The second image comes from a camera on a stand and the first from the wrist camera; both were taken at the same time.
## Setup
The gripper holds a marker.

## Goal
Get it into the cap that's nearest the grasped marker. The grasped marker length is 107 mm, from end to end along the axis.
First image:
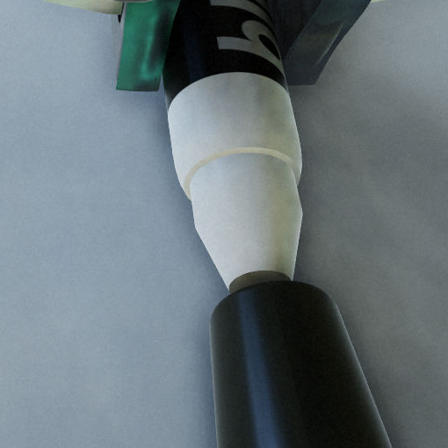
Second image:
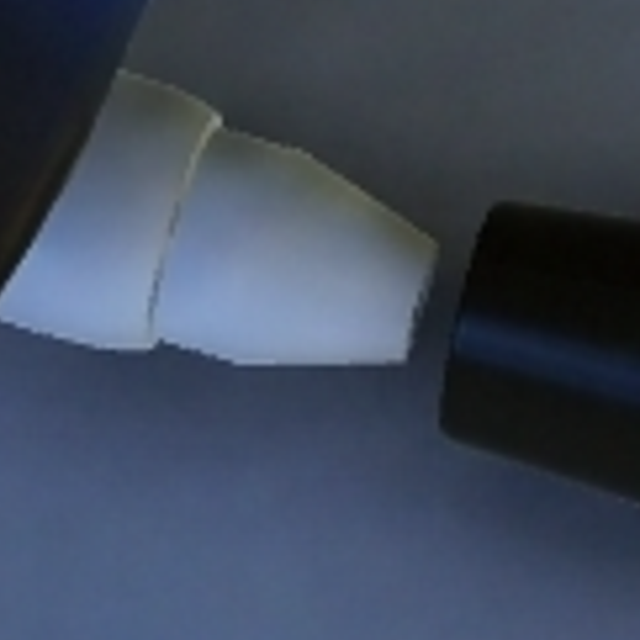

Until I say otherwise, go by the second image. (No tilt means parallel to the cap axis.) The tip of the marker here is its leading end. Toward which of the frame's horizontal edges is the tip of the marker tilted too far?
Toward the bottom edge
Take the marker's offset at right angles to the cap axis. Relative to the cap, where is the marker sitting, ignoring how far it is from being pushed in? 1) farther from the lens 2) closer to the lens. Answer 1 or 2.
2
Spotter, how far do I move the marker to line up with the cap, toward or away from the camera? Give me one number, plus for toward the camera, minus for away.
-2.4 mm
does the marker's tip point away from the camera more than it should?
yes
